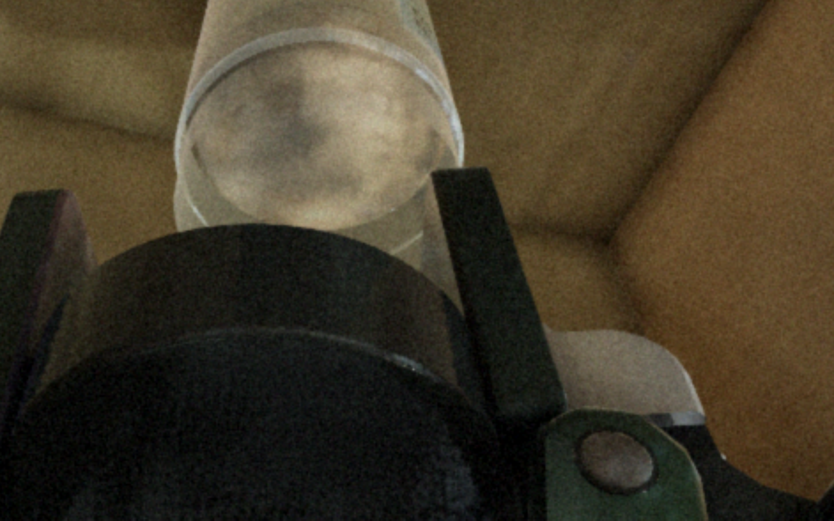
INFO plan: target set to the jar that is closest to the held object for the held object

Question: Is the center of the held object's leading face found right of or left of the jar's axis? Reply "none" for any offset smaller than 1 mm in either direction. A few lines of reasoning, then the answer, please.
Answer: Leading end at (259, 388), jar at (319, 215)
Gap along the axis ≈ 31.4 mm
Pushed straight on, it lands at (267, 201)
Its miss has a component of 52.0 px left
Scale that way ≈ 7.49 px/mm
Offset = 52.0 / 7.49 = 6.9 mm
So: left
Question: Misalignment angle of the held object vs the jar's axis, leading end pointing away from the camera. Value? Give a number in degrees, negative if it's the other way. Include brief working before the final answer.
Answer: Leading end at (259, 388)
10 mm back along its center line: (255, 476)
If it were straight, that would be at (255, 475)
The difference has a component of 1.5 px farther from the camera
At about 6.62 px/mm, that's 1.5 / 6.62 = 0.2 mm
Its back end leans asin(0.2 / 10) = 1° that way, so its leading end points closer to the camera
So: -1
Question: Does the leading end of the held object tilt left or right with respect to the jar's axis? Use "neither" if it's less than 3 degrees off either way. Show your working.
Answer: Leading end at (259, 388)
10 mm back along its center line: (255, 476)
If it were straight, that would be at (255, 475)
The difference has a component of 0.4 px right
At about 10.87 px/mm, that's 0.4 / 10.87 = 0.0 mm
Its back end leans asin(0.0 / 10) = 0° that way
So: neither
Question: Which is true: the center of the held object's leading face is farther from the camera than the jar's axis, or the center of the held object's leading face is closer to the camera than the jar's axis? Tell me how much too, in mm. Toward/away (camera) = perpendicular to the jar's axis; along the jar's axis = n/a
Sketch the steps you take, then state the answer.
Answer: Leading end at (259, 388), jar at (319, 215)
Gap along the axis ≈ 31.4 mm
Pushed straight on, it lands at (267, 201)
Its miss has a component of 13.9 px closer to the camera
Scale that way ≈ 5.93 px/mm
Offset = 13.9 / 5.93 = 2.3 mm
So: closer, 2.3 mm
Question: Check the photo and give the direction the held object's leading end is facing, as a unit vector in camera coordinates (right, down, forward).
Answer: [0.01, -0.59, 0.81]
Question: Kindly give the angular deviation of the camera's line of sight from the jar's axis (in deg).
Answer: 38 degrees
